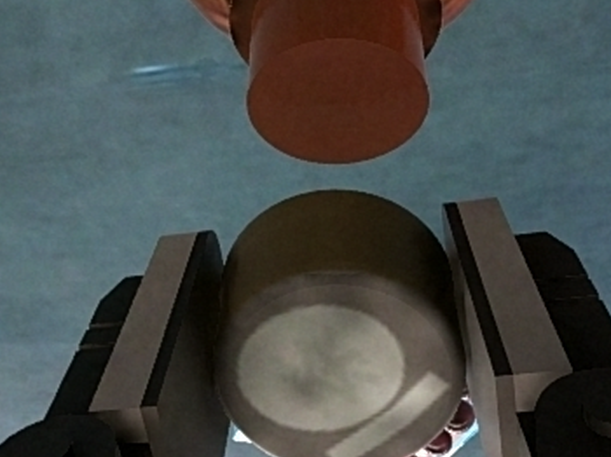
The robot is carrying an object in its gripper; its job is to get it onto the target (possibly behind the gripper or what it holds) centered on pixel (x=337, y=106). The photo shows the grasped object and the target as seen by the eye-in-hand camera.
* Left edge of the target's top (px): [245, 109]
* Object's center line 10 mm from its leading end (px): [337, 337]
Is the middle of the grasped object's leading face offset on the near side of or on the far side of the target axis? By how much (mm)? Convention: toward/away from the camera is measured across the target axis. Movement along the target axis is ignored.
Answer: 14.3 mm to the far side
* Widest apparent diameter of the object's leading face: 232 px
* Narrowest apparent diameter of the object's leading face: 196 px
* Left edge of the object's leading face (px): [221, 293]
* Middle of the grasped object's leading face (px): [336, 291]
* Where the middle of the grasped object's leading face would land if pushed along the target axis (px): [332, 172]
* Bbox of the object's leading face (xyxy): [222, 188, 453, 385]
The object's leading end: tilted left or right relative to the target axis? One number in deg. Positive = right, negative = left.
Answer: 0.1
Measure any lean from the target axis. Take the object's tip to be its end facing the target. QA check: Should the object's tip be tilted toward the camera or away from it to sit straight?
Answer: The tip should be tilted 25.4° toward the camera.
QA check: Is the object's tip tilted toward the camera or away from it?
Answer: The tip is tilted 25.4° away from the camera.
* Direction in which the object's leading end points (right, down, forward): [0.07, -0.37, 0.93]
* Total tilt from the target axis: 25.4°
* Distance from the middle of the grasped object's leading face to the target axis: 14.3 mm
